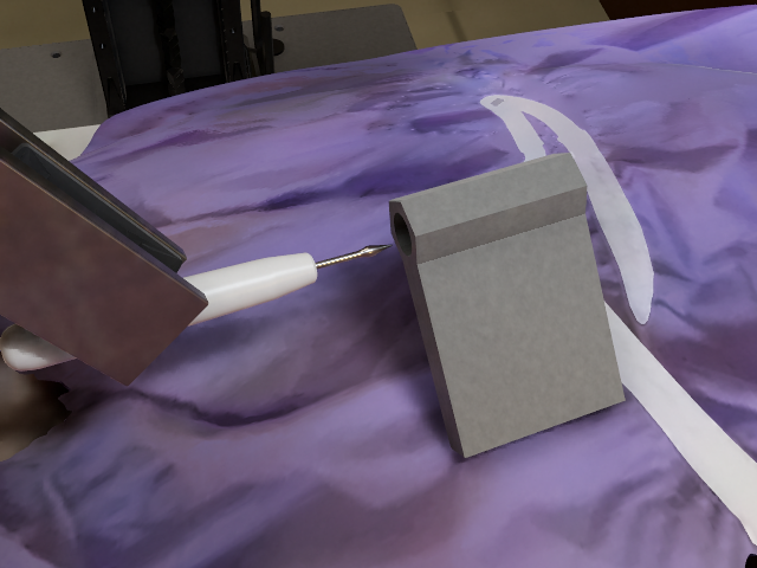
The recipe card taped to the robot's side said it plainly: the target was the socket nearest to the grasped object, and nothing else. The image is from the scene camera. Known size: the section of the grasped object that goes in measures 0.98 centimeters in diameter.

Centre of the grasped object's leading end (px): (392, 244)
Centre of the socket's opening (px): (402, 234)
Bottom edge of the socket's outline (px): (409, 256)
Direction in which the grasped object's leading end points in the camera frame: [0.92, -0.26, 0.28]
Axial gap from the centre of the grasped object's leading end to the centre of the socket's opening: 3.0 mm
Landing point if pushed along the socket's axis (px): (404, 241)
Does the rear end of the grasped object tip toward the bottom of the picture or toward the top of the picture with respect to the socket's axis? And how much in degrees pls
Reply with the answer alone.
Up, 1 degree
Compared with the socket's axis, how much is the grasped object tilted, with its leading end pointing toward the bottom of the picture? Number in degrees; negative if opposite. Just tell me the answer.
1
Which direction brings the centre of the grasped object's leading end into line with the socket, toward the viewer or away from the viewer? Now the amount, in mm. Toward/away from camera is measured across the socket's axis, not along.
Toward, 0.5 mm
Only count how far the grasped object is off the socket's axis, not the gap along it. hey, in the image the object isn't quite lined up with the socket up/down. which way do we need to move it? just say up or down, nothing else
up
